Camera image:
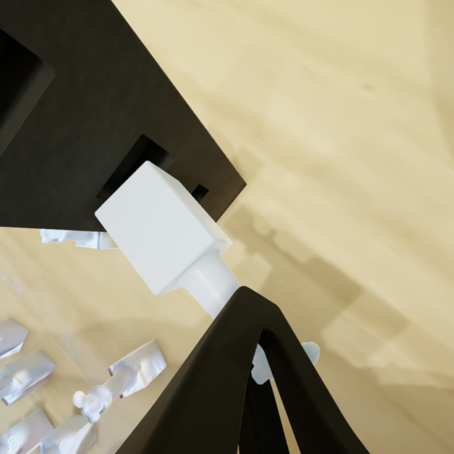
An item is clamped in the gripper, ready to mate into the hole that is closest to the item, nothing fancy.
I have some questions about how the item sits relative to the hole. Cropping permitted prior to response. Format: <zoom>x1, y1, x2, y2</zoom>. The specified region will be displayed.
<zoom>30, 70, 290, 330</zoom>
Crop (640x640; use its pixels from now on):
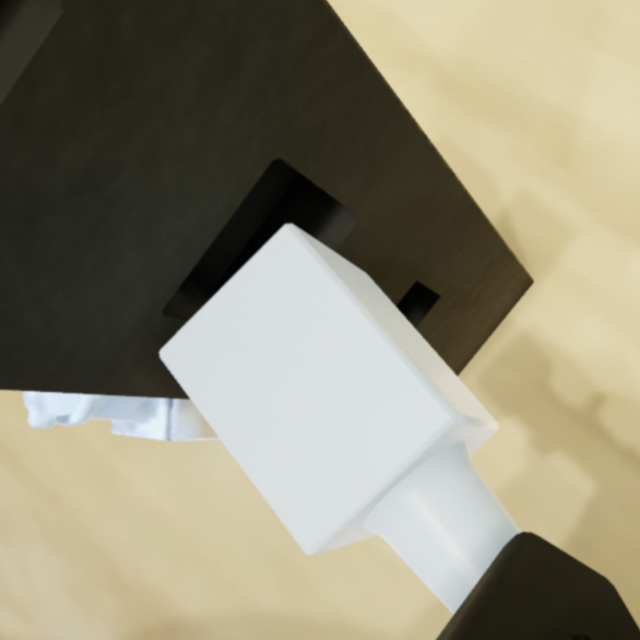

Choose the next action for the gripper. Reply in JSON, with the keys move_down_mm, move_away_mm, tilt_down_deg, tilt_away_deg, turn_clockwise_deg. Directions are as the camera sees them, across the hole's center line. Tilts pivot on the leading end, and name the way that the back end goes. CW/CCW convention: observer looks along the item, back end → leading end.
{"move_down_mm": -5.0, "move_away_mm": -0.1, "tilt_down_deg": -8, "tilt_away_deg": 0, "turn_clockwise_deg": -2}

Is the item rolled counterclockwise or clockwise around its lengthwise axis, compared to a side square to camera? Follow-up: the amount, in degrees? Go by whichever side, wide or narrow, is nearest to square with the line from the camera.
counterclockwise, 16.2°
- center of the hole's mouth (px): [271, 260]
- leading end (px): [271, 307]
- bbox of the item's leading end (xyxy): [152, 217, 365, 375]
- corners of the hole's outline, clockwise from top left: [276, 155], [360, 217], [268, 339], [159, 314]
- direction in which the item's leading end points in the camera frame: [-0.65, -0.73, 0.23]
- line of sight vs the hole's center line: 57.4°

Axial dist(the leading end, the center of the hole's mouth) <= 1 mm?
no
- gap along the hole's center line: 5.0 mm
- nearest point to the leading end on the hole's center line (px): [295, 281]
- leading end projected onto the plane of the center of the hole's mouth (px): [247, 285]
